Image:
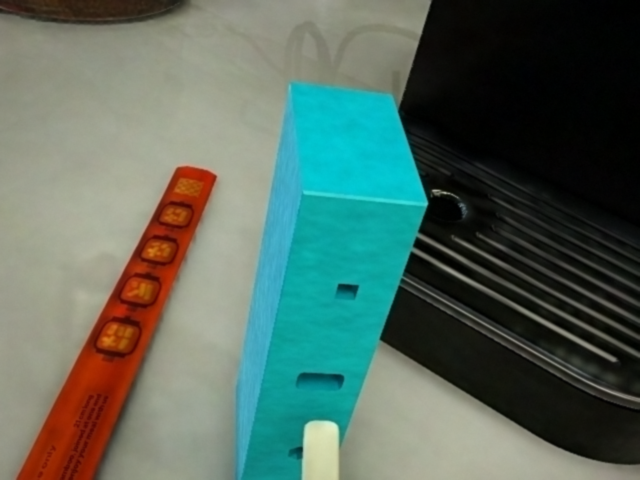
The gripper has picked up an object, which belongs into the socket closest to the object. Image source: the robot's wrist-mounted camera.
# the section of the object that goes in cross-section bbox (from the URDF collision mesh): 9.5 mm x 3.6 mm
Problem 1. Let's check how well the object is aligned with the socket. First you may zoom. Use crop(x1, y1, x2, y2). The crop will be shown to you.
crop(240, 330, 390, 480)
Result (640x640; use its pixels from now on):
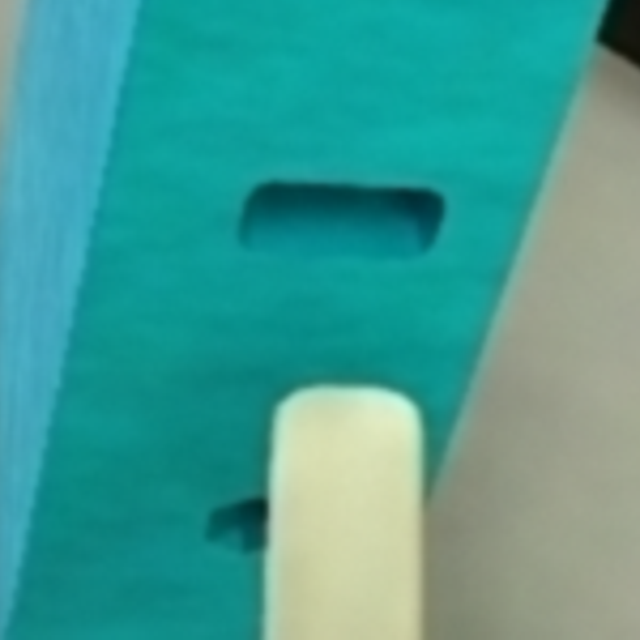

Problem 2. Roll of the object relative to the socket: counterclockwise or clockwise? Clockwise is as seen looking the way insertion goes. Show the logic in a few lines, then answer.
Across its leading end, its midline runs from (277, 393) to (419, 397)
Matched to the socket, that would run from (278, 387) to (417, 404)
So it's rolled about 10° counterclockwise
So: Counterclockwise

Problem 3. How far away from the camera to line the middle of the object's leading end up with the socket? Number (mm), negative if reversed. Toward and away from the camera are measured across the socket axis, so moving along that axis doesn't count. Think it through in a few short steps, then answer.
Leading end at (348, 395), socket at (341, 221)
Gap along the axis ≈ 12.9 mm
Pushed straight in, it lands at (331, 229)
Its miss has a component of 7.5 px away from the camera
Scale that way ≈ 9.43 px/mm
Offset = 7.5 / 9.43 = 0.8 mm
So: -0.8

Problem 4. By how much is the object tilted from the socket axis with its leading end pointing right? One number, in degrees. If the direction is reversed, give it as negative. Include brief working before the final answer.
Leading end at (348, 395)
10 mm back along its center line: (345, 540)
If it were straight, that would be at (363, 536)
The difference has a component of 17.9 px left
At about 16.59 px/mm, that's 17.9 / 16.59 = 1.1 mm
Its back end leans asin(1.1 / 10) = 6° that way, so its leading end points right
So: 6

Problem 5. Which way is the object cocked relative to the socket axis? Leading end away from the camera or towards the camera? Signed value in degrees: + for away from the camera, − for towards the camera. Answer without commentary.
-2
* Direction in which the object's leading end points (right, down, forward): [0.02, -0.68, 0.73]
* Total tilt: 6°
